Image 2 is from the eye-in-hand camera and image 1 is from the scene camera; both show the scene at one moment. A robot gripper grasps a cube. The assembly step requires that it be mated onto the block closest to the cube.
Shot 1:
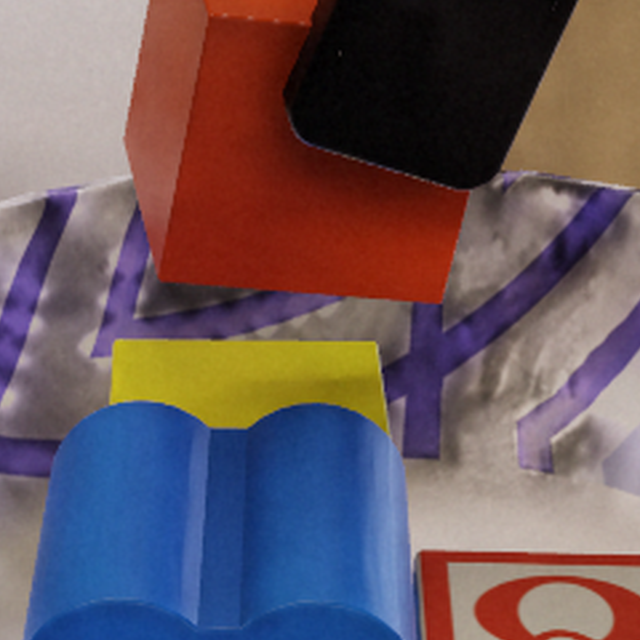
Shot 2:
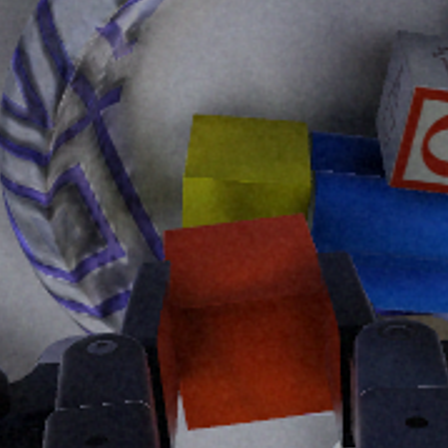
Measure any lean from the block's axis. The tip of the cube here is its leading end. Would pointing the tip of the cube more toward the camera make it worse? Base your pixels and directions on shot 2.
No

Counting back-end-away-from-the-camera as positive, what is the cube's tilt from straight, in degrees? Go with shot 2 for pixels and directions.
-9 degrees

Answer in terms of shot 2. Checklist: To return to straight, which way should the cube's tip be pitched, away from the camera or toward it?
The tip should be pitched 9° toward the camera.

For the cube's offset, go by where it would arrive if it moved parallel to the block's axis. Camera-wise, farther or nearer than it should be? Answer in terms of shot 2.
Nearer

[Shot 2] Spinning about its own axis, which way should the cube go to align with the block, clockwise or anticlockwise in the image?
It should go clockwise.

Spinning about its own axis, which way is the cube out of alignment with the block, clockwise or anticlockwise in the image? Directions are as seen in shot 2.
It's out anticlockwise.

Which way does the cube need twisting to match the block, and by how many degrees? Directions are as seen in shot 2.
Clockwise, 8°

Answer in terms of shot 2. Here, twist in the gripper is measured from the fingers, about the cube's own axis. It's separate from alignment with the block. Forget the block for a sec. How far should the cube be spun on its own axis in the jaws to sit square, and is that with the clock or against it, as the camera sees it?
2 degrees with the clock

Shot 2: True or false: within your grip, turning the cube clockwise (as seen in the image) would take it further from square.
False

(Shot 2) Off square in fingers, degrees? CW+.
-2°

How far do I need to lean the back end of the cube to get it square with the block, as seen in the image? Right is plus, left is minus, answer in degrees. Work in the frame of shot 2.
-6°

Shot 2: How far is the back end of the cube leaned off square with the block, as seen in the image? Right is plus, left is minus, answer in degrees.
6°
